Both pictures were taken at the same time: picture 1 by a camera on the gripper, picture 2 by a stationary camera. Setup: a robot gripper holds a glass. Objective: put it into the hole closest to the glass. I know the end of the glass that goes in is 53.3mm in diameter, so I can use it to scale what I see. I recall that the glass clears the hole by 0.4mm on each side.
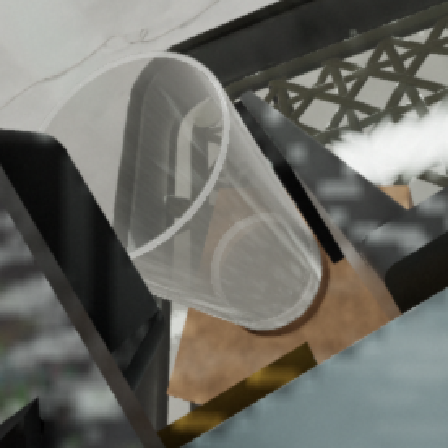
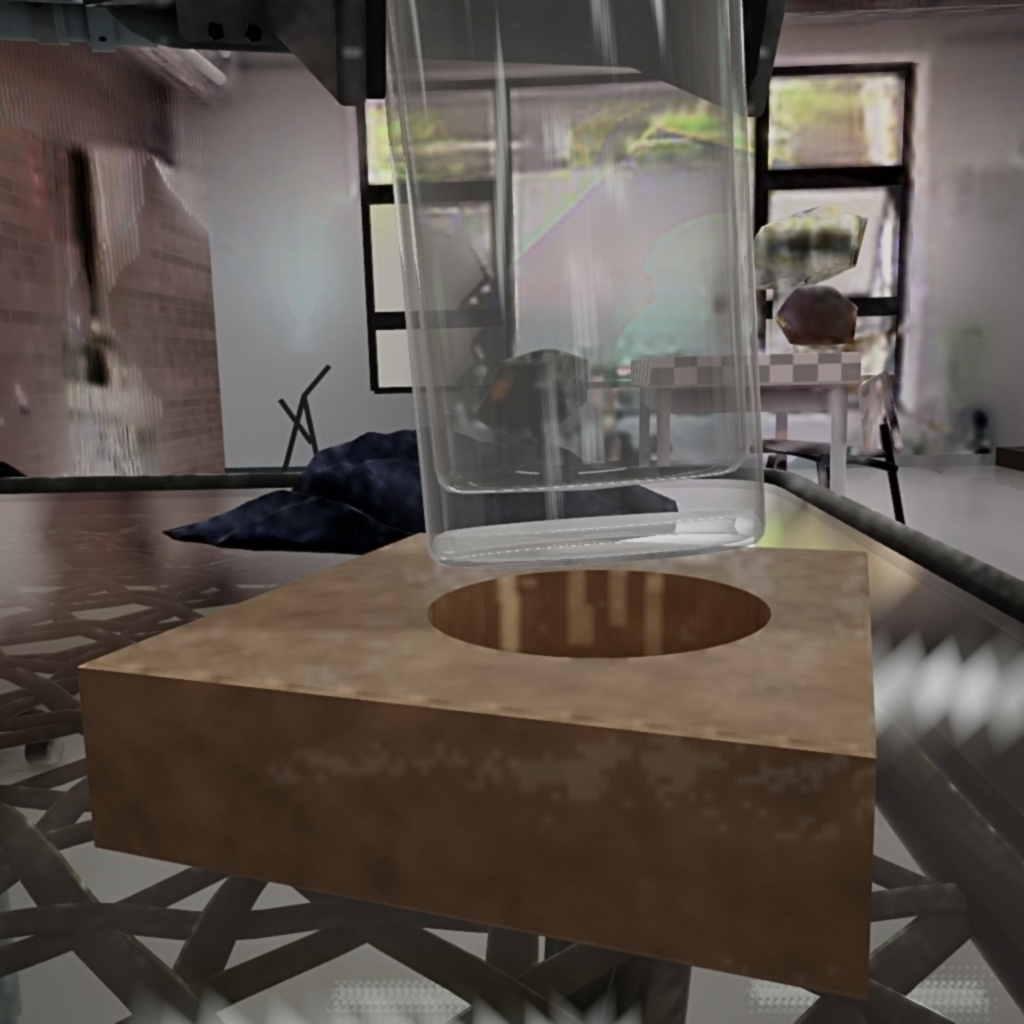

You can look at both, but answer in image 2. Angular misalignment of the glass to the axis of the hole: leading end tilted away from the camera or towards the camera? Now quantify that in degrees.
towards, 7°
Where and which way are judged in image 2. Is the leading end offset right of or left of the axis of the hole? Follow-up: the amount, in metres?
0.0000 m
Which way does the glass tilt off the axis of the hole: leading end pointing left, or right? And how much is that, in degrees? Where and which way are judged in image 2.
right, 3°
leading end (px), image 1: (265, 268)
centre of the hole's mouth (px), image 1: (272, 275)
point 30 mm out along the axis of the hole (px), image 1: (247, 251)
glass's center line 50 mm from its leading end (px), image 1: (225, 235)
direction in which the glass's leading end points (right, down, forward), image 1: [0.36, 0.47, 0.80]
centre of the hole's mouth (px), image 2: (596, 606)
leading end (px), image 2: (595, 552)
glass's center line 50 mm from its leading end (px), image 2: (572, 237)
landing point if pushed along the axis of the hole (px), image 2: (595, 606)
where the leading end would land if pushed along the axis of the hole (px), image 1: (272, 275)
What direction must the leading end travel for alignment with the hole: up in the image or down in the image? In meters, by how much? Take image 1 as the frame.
down, 0.0001 m
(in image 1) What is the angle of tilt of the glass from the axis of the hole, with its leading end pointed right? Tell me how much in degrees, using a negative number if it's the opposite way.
-4
